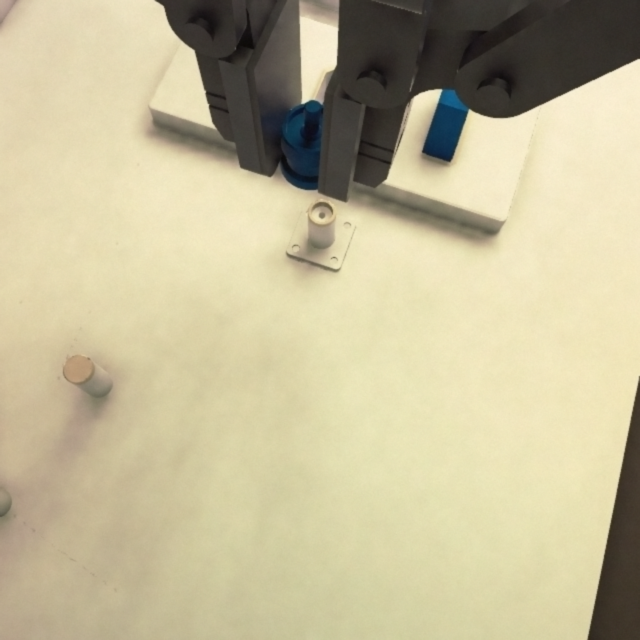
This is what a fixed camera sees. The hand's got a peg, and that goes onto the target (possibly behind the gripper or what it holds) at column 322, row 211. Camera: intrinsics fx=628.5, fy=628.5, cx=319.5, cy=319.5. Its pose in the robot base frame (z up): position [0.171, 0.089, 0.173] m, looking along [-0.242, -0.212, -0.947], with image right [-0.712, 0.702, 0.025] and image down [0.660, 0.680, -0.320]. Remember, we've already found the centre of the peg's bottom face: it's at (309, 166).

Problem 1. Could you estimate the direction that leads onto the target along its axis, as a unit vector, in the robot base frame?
[0.00, 0.00, -1.00]
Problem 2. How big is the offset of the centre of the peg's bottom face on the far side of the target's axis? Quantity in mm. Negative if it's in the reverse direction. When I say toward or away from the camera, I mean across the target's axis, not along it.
-2
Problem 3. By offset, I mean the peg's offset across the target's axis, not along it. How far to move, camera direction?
2 mm away from the camera.
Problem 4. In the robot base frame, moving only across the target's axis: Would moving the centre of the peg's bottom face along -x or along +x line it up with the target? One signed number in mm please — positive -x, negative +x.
+4
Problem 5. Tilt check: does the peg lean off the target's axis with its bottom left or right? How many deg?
Left, 1 degree
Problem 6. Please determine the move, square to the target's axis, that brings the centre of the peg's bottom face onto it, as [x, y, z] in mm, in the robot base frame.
[-4.1, 1.3, 0.0]
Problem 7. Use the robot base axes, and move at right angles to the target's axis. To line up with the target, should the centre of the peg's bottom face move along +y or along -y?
+y
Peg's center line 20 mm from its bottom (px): (311, 112)
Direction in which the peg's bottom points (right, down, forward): [-0.04, 0.34, 0.94]
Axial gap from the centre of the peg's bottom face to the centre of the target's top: 26 mm
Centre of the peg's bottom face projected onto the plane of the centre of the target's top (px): (308, 218)
